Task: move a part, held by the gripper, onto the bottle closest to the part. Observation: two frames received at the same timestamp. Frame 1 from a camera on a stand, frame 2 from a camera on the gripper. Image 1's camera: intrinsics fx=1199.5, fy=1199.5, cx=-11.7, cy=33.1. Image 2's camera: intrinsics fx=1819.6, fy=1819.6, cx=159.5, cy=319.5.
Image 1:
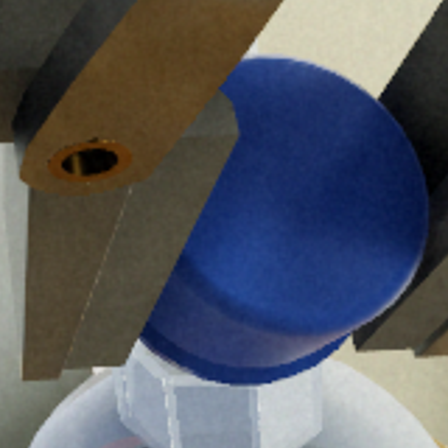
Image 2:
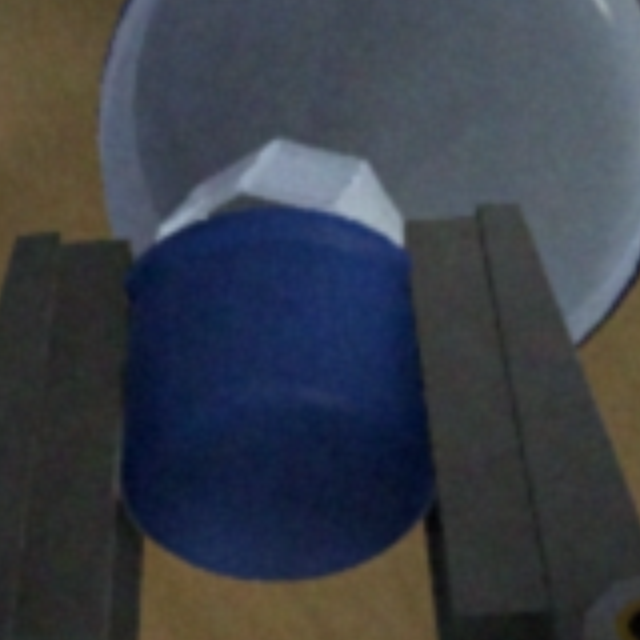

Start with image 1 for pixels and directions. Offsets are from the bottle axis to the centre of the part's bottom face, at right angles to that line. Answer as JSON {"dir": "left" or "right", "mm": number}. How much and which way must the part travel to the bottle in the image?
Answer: {"dir": "left", "mm": 3}

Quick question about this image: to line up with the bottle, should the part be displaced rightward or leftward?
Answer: It should be displaced leftward.

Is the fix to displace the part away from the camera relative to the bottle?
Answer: No

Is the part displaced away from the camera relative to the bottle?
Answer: Yes

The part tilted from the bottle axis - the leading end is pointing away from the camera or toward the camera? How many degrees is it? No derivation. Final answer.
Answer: away, 27°

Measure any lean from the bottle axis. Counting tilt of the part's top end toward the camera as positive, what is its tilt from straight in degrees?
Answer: 27°

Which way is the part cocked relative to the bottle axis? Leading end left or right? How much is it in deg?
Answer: left, 16°

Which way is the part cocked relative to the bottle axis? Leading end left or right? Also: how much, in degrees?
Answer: left, 16°
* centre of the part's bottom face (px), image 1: (231, 240)
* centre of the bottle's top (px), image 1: (211, 297)
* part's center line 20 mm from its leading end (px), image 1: (281, 191)
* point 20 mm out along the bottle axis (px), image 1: (201, 184)
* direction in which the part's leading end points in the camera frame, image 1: [-0.08, 0.42, 0.91]
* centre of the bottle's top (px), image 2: (262, 302)
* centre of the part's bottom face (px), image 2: (272, 324)
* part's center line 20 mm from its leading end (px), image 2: (277, 476)
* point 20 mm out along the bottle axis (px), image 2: (219, 363)
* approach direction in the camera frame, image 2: [0.27, -0.31, 0.91]
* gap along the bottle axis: 9 mm
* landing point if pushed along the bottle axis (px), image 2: (289, 298)
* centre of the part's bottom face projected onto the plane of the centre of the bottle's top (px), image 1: (234, 290)
